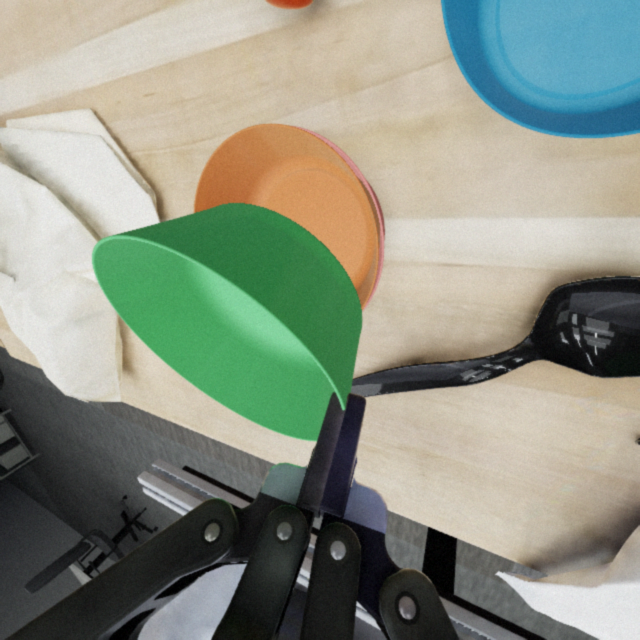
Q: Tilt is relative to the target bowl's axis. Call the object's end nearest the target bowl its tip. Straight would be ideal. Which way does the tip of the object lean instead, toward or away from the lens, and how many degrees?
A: Toward the lens, 13°
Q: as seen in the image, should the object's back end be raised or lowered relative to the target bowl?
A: it should be raised.
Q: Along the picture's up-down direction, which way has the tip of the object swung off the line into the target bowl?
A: Upward
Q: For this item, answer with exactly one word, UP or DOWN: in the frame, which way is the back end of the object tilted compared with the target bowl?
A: DOWN
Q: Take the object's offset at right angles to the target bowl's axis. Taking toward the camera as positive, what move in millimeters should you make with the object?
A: -3.5 mm
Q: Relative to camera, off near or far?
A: Near
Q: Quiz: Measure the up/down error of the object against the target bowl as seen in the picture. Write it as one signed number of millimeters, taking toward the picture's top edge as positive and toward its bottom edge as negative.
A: -20.4 mm
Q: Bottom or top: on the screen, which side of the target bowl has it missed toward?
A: bottom
